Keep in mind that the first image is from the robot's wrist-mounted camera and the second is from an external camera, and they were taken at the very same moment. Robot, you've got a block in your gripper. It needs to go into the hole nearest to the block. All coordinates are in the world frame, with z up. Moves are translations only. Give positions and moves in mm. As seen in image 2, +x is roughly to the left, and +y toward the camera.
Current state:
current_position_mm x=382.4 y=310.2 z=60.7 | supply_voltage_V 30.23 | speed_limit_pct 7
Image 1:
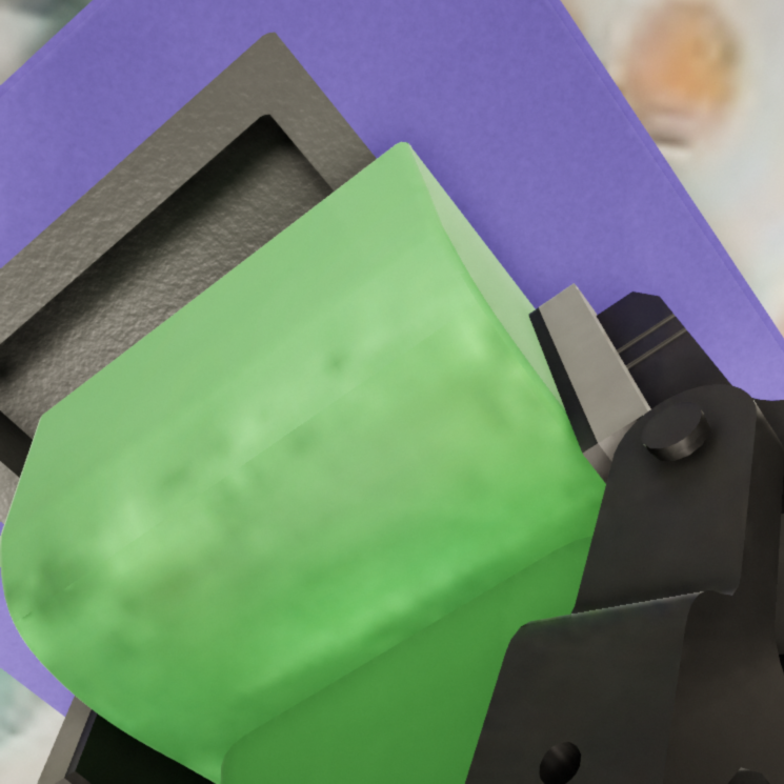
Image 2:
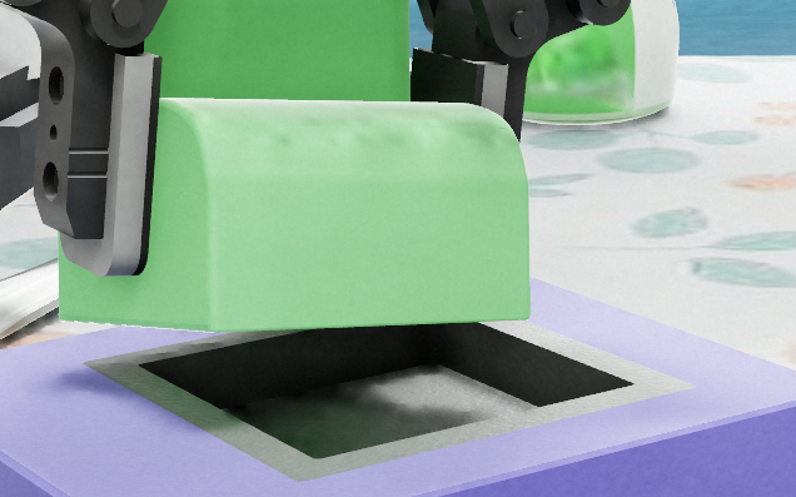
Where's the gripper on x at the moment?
382.4 mm
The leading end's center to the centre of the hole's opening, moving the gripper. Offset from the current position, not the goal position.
x=-15.5 y=2.8 z=-10.3
